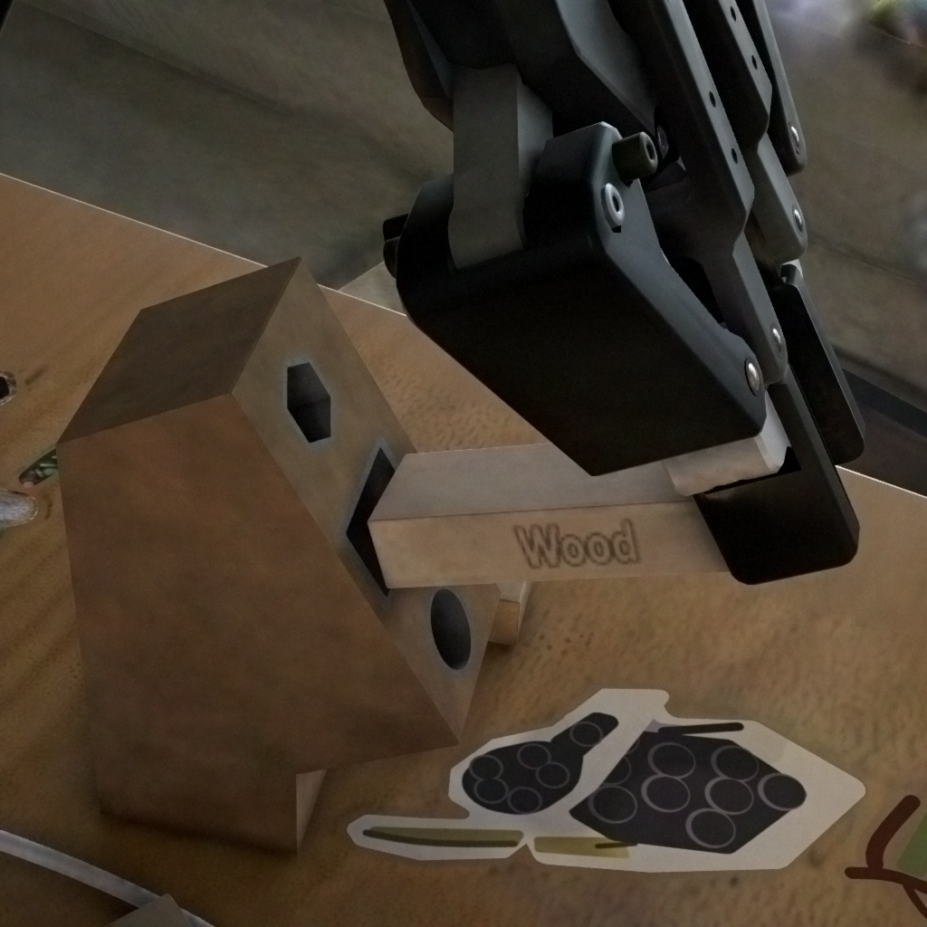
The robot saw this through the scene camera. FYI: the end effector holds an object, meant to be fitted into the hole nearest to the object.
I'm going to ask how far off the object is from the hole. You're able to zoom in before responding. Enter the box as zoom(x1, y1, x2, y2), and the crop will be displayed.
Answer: zoom(260, 200, 790, 730)
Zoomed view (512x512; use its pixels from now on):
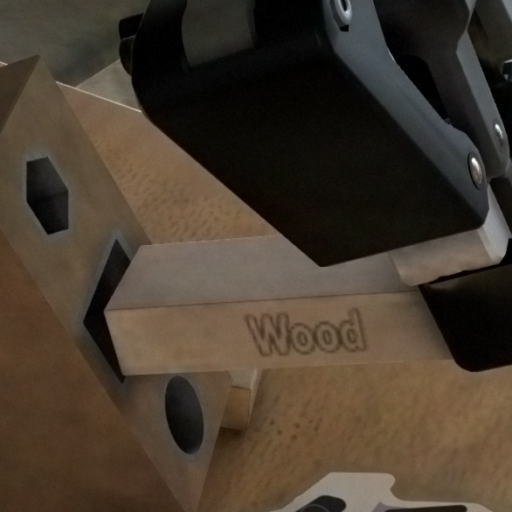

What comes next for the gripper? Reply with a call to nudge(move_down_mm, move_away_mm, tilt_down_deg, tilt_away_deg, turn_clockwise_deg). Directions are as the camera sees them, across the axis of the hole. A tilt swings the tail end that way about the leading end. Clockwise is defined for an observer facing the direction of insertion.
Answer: nudge(-0.4, 0.5, -10, -6, -8)

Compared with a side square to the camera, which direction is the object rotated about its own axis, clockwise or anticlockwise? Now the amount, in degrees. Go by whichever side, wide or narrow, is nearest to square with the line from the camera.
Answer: Anticlockwise, 31°
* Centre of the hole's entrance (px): (119, 310)
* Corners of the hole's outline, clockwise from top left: (116, 237), (153, 298), (122, 385), (82, 322)
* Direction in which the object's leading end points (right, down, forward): [-0.94, 0.07, 0.33]
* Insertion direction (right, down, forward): [-0.88, 0.23, 0.42]
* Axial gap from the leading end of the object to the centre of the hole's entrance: 0.0027 m
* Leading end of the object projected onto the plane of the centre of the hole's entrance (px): (118, 312)
